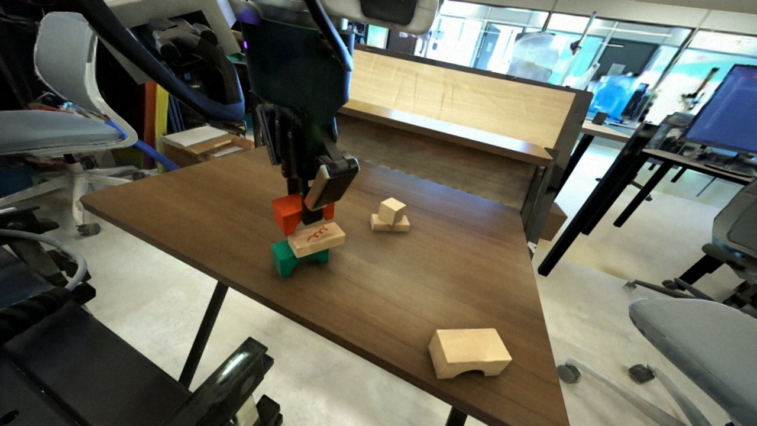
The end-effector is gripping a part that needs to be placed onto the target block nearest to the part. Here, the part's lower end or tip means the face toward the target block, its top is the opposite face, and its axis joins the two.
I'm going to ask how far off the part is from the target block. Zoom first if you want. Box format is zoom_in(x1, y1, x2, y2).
zoom_in(230, 150, 370, 290)
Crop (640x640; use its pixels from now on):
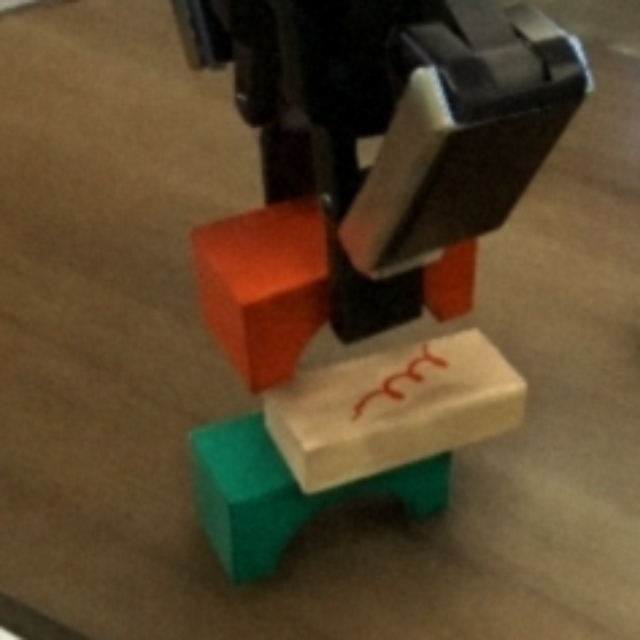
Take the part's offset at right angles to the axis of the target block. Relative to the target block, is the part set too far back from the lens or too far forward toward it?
Too far back from the lens, 11.2 mm.
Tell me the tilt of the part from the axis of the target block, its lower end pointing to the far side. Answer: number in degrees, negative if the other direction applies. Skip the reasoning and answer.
9
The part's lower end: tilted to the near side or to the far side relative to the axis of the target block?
Far side
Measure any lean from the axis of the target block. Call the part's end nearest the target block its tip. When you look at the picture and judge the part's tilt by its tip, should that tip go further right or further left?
The tip should go further left.
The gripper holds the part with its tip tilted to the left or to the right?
The tip is tilted to the right.
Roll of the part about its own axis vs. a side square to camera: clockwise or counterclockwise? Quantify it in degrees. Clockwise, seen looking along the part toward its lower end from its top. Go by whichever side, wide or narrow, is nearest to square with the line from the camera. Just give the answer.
Counterclockwise, 25°
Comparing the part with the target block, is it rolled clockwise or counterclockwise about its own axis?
Counterclockwise
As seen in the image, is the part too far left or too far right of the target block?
Too far left
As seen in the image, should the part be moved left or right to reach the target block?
Right
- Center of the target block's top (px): (399, 382)
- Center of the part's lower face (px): (342, 316)
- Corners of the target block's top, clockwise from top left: (261, 380), (478, 326), (529, 384), (304, 450)
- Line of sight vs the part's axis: 46°
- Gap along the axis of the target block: 12.9 mm
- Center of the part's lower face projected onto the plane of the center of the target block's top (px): (342, 356)
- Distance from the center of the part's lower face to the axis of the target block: 18.3 mm
